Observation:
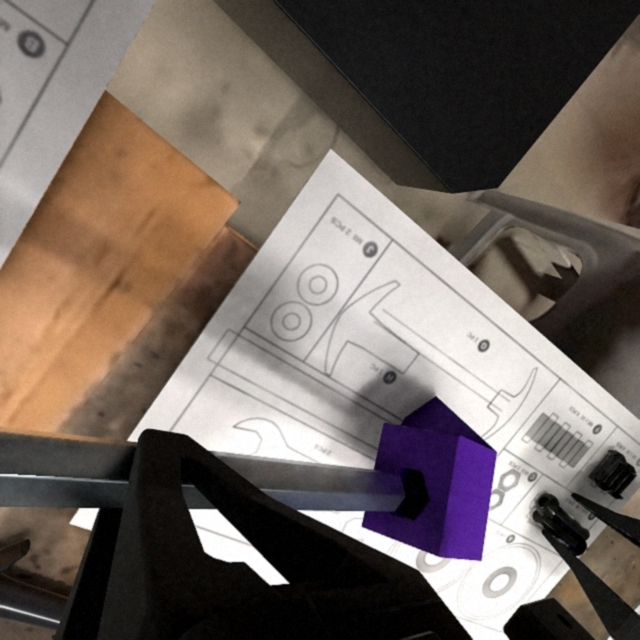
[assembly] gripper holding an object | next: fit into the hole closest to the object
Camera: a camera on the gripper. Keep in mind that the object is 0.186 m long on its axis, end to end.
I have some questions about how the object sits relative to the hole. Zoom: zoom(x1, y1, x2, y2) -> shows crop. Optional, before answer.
zoom(250, 370, 460, 580)
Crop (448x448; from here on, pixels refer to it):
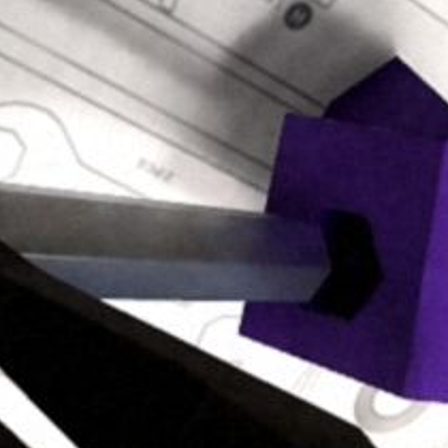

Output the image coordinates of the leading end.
(296, 257)

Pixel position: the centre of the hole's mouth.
(332, 262)

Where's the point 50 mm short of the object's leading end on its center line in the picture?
(138, 247)

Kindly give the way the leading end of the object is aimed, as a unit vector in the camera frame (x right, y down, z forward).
[0.67, 0.29, 0.68]

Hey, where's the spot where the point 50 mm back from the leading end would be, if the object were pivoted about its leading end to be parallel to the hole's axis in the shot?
(140, 220)

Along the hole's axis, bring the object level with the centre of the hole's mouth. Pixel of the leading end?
(305, 260)

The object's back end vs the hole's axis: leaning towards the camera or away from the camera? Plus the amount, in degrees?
towards, 1 deg

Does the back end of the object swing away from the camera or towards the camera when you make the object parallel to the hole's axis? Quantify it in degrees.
away, 1 deg

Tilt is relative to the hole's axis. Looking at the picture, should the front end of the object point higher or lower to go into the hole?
lower

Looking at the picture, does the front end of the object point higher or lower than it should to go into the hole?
higher

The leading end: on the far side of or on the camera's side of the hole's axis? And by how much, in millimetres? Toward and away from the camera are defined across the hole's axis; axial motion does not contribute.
far side, 7 mm

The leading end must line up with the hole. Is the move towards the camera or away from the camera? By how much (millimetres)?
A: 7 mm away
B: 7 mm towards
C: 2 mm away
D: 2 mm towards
B
